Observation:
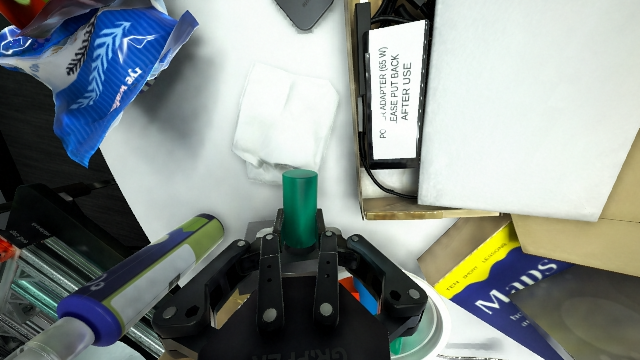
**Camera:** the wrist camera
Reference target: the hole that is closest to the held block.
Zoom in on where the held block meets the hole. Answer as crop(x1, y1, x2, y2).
crop(240, 150, 370, 280)
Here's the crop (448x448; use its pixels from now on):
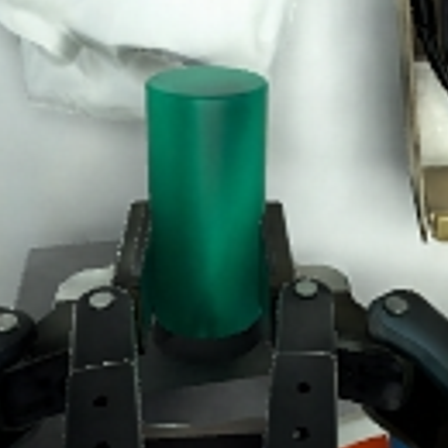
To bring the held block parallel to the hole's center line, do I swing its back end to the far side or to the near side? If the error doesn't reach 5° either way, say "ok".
ok
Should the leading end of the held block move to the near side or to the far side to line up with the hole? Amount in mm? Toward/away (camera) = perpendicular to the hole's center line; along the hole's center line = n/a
near side, 0.1 mm
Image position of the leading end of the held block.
(208, 305)
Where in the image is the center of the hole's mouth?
(208, 327)
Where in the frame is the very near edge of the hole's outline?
(208, 364)
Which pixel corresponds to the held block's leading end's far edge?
(208, 276)
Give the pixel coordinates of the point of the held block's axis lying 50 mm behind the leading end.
(207, 140)
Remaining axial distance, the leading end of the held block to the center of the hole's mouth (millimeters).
7.0 mm
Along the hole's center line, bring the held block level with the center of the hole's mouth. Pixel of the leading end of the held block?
(208, 326)
